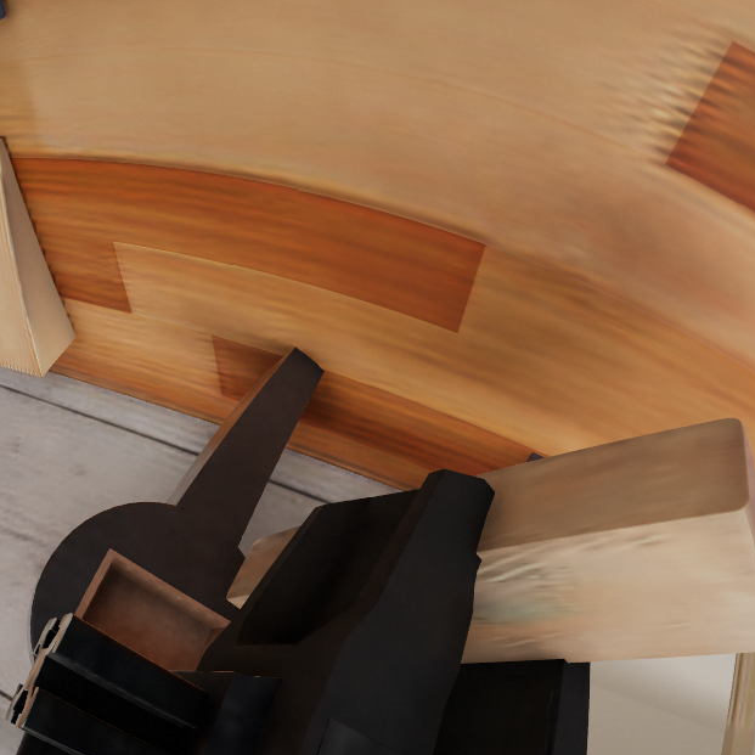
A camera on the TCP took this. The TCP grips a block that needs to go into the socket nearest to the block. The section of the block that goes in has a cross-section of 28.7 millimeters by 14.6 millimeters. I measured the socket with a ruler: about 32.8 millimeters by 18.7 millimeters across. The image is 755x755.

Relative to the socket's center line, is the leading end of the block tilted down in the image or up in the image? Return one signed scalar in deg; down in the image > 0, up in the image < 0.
0

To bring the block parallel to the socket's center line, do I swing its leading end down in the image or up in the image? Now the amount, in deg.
0 degrees

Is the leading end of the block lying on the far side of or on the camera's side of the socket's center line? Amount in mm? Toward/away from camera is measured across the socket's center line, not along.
Far side, 22.5 mm

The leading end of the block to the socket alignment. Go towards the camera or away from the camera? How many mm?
Towards, 22.5 mm

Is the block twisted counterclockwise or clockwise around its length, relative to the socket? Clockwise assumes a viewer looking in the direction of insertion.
Clockwise

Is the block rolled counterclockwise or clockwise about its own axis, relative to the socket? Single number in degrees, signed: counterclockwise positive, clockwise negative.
-2

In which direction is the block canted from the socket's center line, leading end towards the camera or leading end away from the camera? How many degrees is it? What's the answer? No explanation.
Towards, 9 degrees

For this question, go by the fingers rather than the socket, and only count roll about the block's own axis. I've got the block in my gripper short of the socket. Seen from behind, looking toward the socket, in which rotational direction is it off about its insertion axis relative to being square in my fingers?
Clockwise

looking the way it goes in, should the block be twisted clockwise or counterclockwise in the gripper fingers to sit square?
counterclockwise
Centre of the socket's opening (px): (155, 628)
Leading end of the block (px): (289, 607)
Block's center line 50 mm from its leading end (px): (491, 576)
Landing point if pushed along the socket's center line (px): (242, 614)
